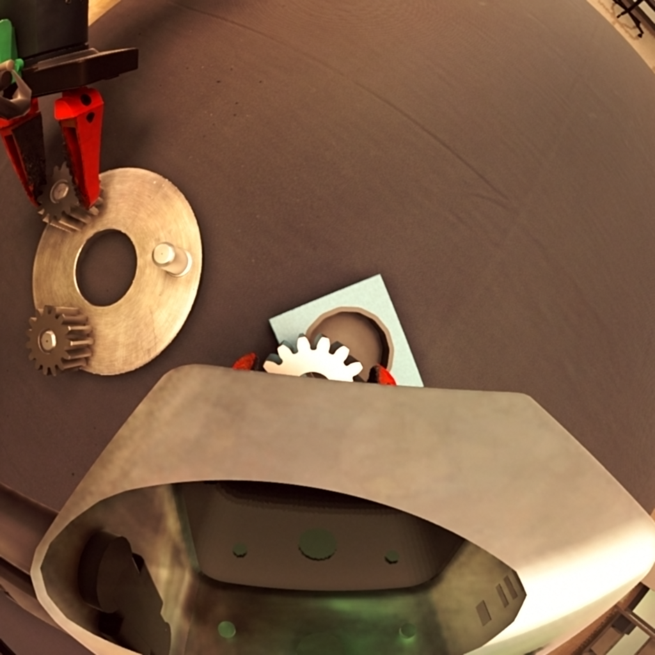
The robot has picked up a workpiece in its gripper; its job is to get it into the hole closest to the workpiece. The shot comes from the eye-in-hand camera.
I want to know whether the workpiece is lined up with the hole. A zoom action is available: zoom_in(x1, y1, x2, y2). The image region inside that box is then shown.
zoom_in(150, 270, 430, 550)
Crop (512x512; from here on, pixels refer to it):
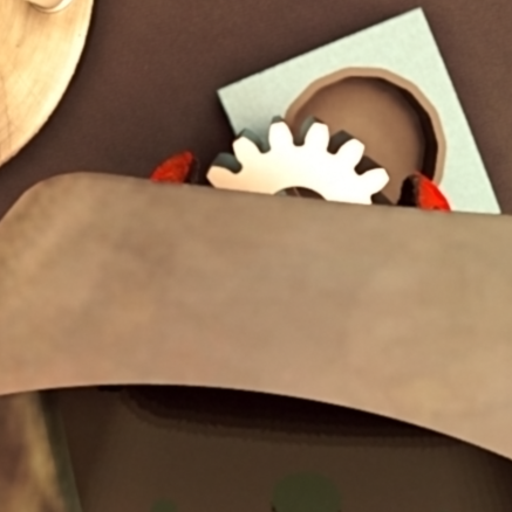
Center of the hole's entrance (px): [362, 153]
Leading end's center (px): [292, 200]
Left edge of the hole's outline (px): [284, 154]
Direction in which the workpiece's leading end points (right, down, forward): [-0.09, -0.03, 1.00]
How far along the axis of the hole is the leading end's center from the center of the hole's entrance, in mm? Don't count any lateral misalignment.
Can't tell exactly from nearly end-on: roughly 20 to 38 mm. A look from the side would help.
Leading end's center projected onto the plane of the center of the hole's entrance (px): [288, 185]
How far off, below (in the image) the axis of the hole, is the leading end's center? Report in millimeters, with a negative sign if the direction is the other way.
9.1
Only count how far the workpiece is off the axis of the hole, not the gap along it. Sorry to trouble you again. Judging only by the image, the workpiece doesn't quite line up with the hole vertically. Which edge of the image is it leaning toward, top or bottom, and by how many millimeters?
Bottom, 9.1 mm
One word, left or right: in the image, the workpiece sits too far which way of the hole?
left
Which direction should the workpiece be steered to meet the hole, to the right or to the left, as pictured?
It should be steered to the right.
